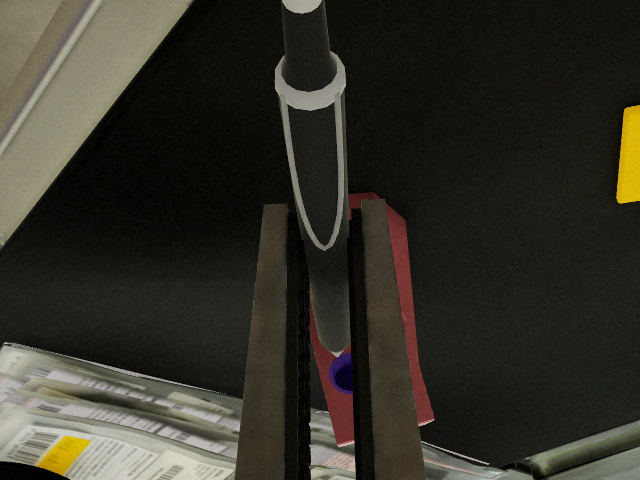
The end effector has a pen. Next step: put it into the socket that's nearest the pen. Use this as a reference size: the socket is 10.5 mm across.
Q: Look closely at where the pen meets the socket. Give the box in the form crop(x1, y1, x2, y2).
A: crop(290, 280, 410, 400)
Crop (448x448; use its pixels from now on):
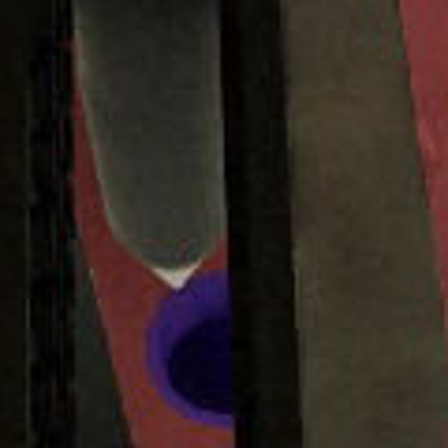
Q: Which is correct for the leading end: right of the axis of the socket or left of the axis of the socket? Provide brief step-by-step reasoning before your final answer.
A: Leading end at [176, 283], socket at [222, 348]
Gap along the axis ≈ 7.6 mm
Pushed straight in, it lands at [179, 296]
Its miss has a component of 43.5 px left
Scale that way ≈ 12.39 px/mm
Offset = 43.5 / 12.39 = 3.5 mm
Answer: left
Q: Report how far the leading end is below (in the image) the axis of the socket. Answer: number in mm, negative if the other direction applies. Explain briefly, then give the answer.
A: Leading end at [176, 283], socket at [222, 348]
Gap along the axis ≈ 7.6 mm
Pushed straight in, it lands at [179, 296]
Its miss has a component of 52.2 px up in the image
Scale that way ≈ 12.48 px/mm
Offset = 52.2 / 12.48 = 4.2 mm
Answer: -4.2
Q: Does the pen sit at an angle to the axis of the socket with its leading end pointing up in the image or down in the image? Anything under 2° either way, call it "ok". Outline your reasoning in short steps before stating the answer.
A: Leading end at [176, 283]
50 mm back along its center line: [153, 50]
If it were straight, that would be at [157, 172]
The difference has a component of 124.6 px up in the image
At about 16.11 px/mm, that's 124.6 / 16.11 = 7.7 mm
Its rear end leans asin(7.7 / 50) = 9° that way, so its leading end points down in the image
Answer: down
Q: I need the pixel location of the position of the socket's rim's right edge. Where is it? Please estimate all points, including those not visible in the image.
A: [288, 347]
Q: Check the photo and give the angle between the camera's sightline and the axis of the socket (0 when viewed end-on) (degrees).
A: 6
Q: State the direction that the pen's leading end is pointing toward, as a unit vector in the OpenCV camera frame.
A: [0.05, 0.43, 0.90]
